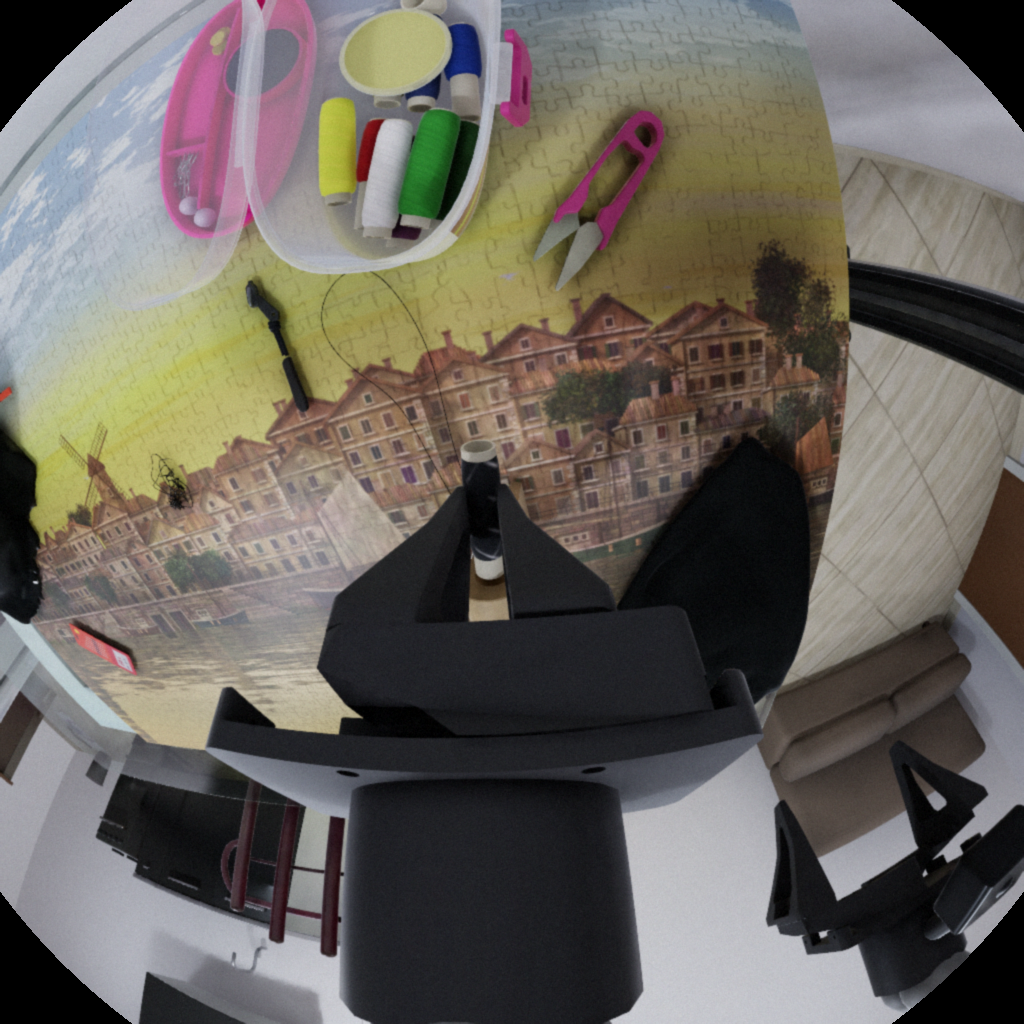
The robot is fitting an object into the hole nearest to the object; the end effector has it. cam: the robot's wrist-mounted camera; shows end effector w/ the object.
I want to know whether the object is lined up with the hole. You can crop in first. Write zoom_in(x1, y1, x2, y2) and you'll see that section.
zoom_in(410, 410, 610, 610)
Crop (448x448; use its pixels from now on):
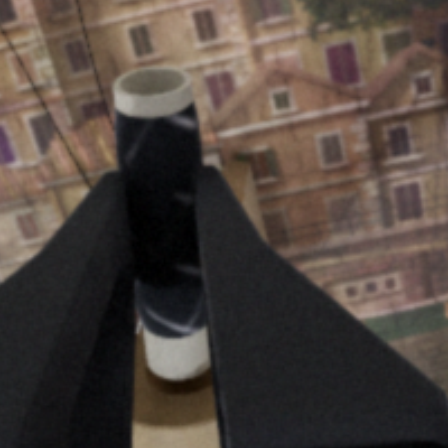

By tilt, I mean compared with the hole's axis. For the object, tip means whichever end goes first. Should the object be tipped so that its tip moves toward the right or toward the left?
Its tip should move toward the right.

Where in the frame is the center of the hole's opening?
(188, 364)

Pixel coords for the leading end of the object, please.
(180, 358)

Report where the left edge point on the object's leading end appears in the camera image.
(148, 364)

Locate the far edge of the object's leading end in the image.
(174, 338)

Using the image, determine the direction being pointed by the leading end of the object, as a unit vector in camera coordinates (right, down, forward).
[0.05, 0.85, 0.53]

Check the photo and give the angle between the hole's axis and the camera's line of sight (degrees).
51°

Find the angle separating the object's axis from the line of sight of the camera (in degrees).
51°

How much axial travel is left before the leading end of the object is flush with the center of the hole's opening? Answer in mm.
3.4 mm

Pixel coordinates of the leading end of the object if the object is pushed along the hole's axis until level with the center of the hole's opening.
(185, 372)

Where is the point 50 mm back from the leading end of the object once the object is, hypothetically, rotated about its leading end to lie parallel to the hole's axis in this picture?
(101, 103)

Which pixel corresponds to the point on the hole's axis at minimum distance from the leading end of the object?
(183, 350)
